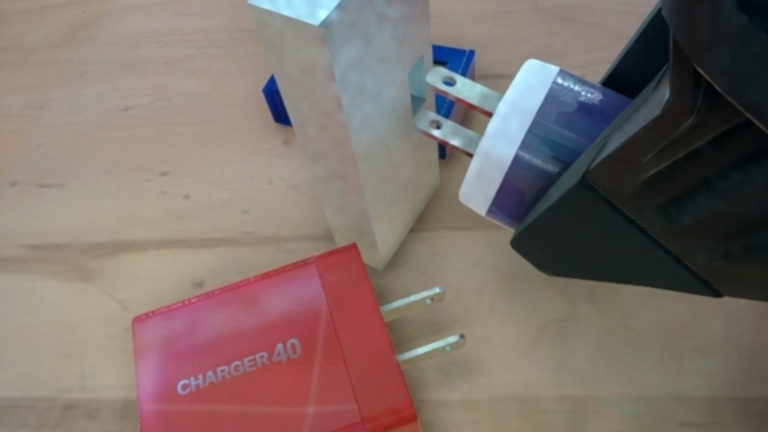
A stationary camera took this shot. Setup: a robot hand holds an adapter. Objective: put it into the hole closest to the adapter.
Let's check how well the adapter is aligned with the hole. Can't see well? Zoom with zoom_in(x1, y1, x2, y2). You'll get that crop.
zoom_in(330, 0, 610, 280)
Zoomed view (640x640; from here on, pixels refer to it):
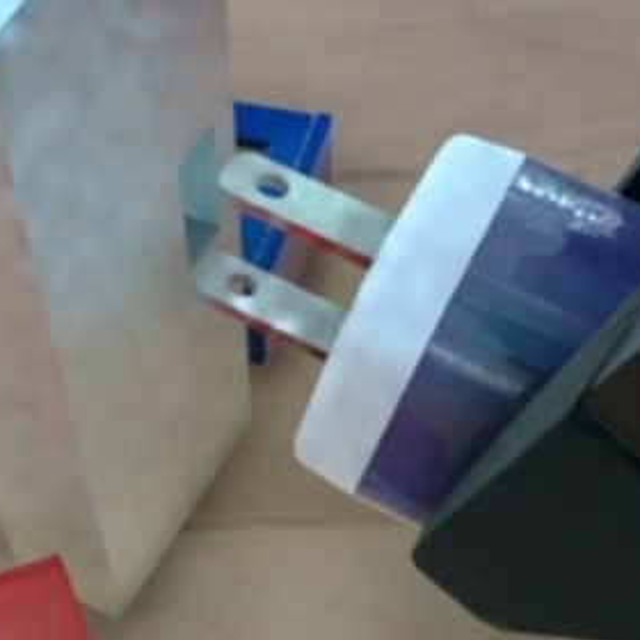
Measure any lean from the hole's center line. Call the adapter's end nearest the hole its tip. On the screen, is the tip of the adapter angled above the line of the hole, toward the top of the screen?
Yes
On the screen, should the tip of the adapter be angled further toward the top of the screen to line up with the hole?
No
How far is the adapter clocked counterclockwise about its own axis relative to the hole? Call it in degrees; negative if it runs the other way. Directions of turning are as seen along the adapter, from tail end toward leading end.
-10
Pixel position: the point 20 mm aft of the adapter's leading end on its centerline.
(402, 313)
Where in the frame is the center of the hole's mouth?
(201, 199)
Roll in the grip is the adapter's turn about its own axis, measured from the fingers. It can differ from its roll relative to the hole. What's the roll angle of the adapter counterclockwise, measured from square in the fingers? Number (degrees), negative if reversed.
0
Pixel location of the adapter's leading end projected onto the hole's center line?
(238, 212)
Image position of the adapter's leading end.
(210, 222)
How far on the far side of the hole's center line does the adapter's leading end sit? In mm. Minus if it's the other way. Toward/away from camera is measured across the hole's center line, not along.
-6
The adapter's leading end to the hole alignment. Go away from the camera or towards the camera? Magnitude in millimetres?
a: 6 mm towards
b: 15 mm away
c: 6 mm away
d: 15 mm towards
c
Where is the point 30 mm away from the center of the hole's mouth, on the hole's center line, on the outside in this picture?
(486, 299)
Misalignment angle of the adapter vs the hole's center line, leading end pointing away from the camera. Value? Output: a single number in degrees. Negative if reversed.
-11
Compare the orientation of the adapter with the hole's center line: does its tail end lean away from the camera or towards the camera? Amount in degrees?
away, 11°
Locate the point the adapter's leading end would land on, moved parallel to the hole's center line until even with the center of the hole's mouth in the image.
(171, 208)
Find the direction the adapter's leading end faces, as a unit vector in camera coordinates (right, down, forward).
[-0.88, -0.45, 0.16]
